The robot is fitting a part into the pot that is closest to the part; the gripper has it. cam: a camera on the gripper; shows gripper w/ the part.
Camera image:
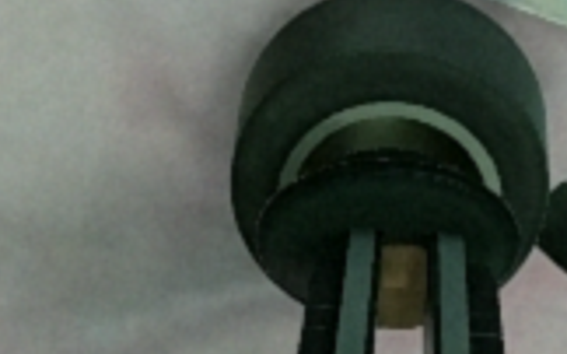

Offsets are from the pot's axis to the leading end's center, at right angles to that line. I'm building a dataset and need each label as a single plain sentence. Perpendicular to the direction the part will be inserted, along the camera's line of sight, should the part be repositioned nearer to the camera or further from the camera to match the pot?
It should be repositioned further from the camera.

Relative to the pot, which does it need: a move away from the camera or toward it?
away

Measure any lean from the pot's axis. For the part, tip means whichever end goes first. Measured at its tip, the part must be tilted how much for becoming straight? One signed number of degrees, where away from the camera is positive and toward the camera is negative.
+24°

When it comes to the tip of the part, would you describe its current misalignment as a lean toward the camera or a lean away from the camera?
Toward

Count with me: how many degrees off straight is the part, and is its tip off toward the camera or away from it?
24 degrees, toward the camera.
